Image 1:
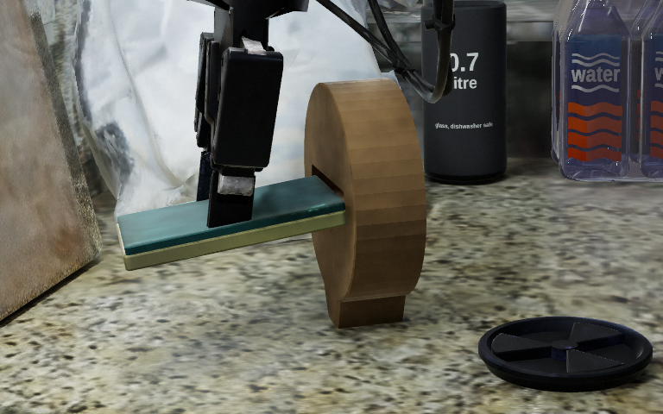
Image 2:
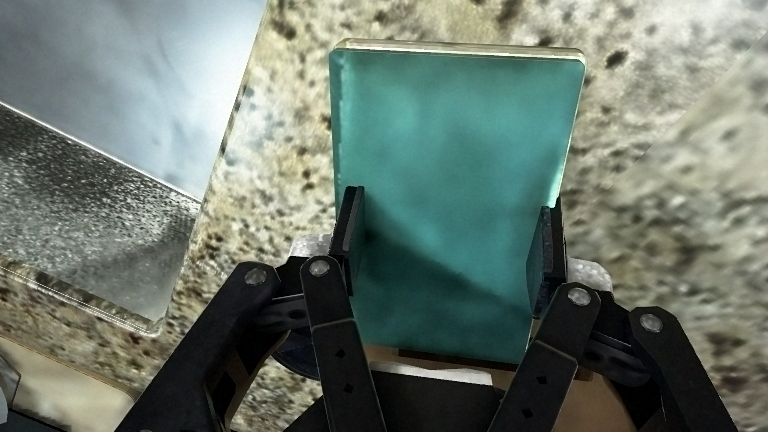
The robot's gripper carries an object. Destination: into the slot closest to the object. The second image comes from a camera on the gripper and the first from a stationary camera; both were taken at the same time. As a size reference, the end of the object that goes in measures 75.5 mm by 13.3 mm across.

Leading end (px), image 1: (332, 198)
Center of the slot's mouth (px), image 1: (327, 192)
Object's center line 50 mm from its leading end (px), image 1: (244, 217)
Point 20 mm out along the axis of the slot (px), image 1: (293, 195)
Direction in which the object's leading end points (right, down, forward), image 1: [0.96, -0.20, 0.18]
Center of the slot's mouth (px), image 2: (491, 349)
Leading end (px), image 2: (432, 342)
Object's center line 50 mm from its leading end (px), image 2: (439, 241)
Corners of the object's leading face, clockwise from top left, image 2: (348, 321), (522, 342), (524, 365), (341, 342)
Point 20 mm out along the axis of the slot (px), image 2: (496, 317)
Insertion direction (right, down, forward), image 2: [0.02, 0.80, 0.60]
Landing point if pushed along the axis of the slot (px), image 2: (431, 346)
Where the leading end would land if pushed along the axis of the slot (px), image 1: (337, 198)
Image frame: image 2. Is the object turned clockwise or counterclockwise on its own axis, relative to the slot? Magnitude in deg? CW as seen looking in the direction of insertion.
0°
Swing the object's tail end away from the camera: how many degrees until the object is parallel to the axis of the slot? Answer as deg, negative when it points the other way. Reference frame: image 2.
-7
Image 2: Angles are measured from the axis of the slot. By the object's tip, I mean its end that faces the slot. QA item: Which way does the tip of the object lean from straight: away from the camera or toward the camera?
The tip leans 7° toward the camera.
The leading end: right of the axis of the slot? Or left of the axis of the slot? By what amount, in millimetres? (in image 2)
Left, 24 mm
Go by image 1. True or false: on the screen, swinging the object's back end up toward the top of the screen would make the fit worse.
False
